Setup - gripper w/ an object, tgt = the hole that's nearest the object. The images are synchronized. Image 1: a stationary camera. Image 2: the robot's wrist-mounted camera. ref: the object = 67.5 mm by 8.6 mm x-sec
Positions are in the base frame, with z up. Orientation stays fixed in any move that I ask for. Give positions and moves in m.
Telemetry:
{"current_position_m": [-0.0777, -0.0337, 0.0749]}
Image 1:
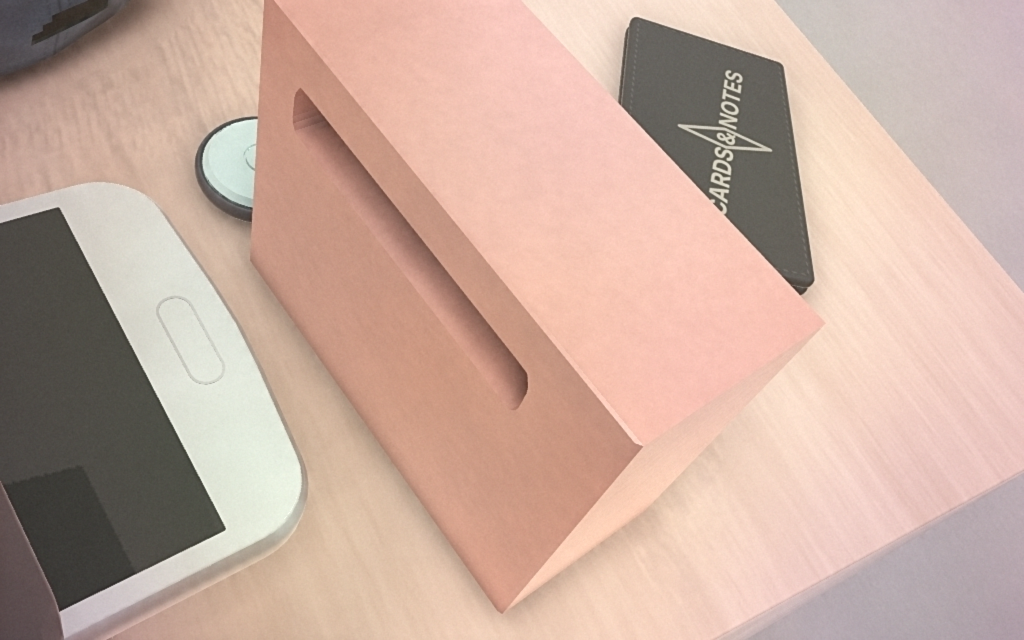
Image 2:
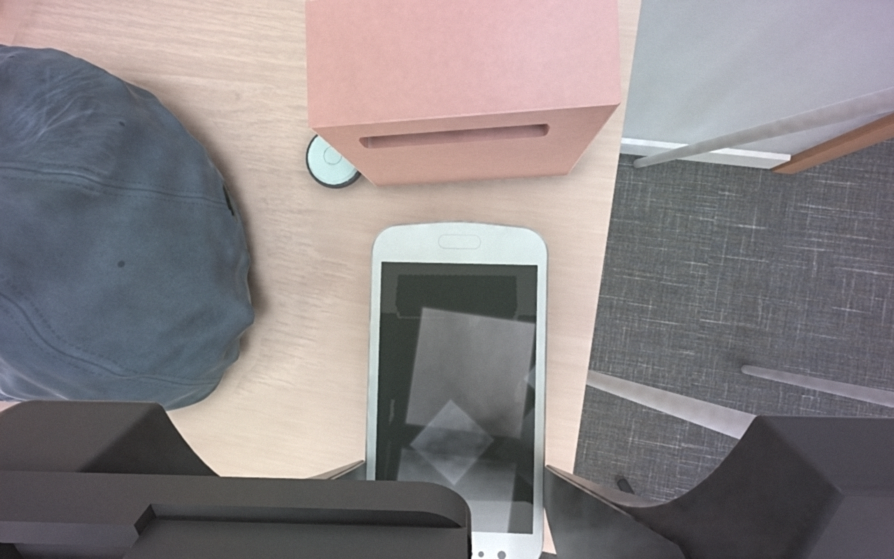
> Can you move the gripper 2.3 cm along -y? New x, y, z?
[-0.0777, -0.0567, 0.0749]
